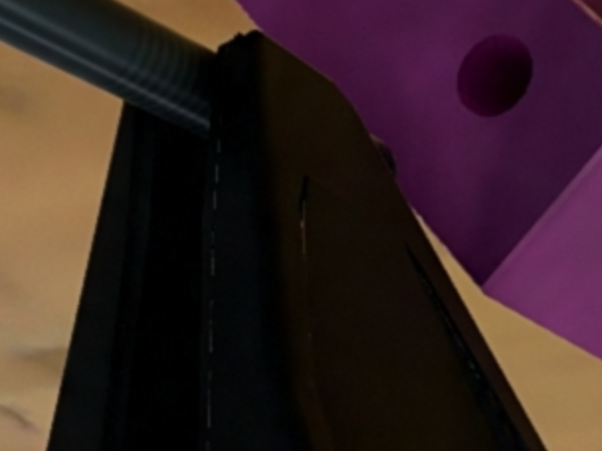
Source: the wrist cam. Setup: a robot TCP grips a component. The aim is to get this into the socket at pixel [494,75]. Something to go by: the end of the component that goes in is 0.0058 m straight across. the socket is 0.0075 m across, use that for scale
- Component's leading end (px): [372, 176]
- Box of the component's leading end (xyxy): [342, 141, 401, 212]
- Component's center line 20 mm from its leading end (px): [210, 95]
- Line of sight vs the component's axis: 40°
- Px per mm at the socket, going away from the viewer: 9.4
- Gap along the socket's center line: 10.6 mm
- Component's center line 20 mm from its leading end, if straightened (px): [221, 87]
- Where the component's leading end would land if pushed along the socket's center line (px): [439, 217]
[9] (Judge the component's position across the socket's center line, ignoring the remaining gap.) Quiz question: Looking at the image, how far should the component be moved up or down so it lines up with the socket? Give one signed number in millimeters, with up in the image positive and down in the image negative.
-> +12.5 mm
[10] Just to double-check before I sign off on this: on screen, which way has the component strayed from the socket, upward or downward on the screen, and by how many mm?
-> Downward, 12.5 mm
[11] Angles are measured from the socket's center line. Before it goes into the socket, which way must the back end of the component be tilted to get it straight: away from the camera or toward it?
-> The back end must be tilted 2° toward the camera.
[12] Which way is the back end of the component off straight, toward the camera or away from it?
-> Away from the camera, by 2°.
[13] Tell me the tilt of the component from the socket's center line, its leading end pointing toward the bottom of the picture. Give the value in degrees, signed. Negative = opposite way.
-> -3
